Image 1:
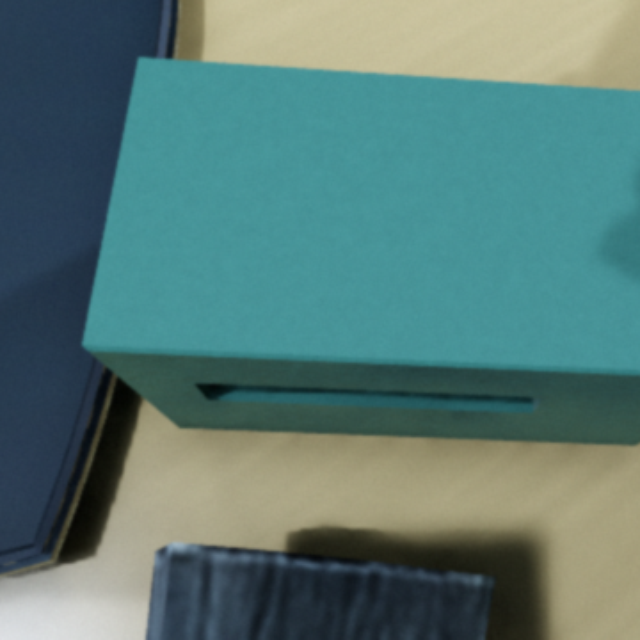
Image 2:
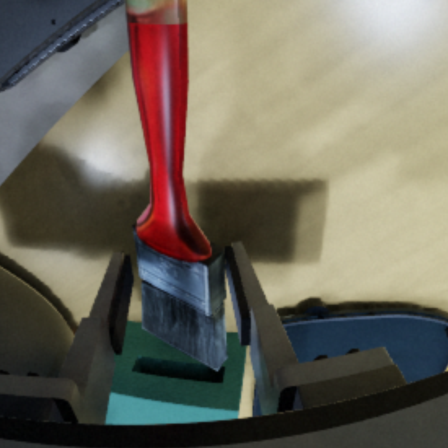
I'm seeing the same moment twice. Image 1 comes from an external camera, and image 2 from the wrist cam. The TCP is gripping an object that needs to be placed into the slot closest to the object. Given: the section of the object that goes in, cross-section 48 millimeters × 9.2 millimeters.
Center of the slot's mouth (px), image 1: (371, 398)
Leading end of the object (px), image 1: (335, 562)
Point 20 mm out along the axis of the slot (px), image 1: (361, 538)
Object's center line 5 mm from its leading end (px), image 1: (331, 599)
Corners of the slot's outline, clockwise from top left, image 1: (192, 382), (543, 397), (533, 413), (208, 400)
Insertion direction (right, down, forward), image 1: [0.02, -0.92, 0.39]
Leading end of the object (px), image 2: (182, 343)
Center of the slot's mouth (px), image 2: (178, 369)
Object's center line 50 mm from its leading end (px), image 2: (176, 276)
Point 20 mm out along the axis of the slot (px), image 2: (176, 347)
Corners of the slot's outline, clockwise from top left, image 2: (137, 355), (225, 366), (222, 383), (131, 371)
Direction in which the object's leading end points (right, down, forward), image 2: [0.09, 0.84, 0.53]
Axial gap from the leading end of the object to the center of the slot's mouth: 23 mm
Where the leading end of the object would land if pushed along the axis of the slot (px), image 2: (184, 369)
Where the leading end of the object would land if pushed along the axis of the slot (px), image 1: (348, 399)
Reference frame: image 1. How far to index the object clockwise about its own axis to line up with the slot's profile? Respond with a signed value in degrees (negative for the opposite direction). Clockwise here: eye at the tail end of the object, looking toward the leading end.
-25
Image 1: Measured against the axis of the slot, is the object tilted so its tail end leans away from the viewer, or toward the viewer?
Toward
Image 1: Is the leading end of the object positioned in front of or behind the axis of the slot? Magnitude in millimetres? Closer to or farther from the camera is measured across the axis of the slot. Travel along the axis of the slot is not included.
Behind, 1 mm
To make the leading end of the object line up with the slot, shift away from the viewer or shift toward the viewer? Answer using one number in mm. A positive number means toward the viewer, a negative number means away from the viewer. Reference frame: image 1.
1
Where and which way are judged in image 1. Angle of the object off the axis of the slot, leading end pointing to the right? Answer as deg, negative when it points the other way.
1
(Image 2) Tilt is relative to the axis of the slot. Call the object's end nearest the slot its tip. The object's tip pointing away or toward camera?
away
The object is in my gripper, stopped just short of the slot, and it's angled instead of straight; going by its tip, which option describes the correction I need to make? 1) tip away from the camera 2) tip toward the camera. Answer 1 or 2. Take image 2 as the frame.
2
